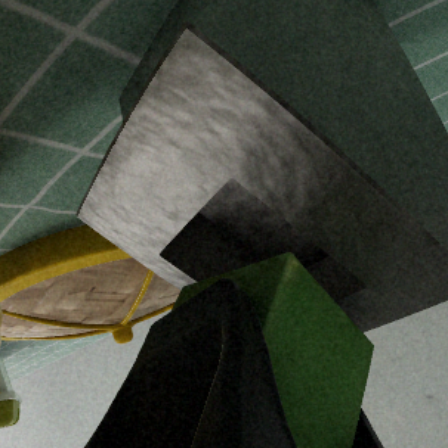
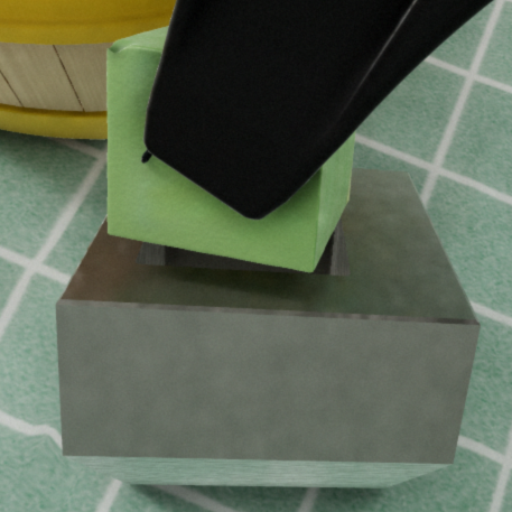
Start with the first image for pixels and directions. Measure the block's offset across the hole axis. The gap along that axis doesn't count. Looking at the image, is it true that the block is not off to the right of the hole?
No
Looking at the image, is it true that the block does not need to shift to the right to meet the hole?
Yes
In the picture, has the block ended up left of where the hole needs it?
No
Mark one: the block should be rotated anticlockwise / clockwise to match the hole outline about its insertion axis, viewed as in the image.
anticlockwise
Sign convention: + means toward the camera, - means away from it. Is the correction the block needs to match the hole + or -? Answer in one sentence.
The correction is +.
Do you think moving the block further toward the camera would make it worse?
No
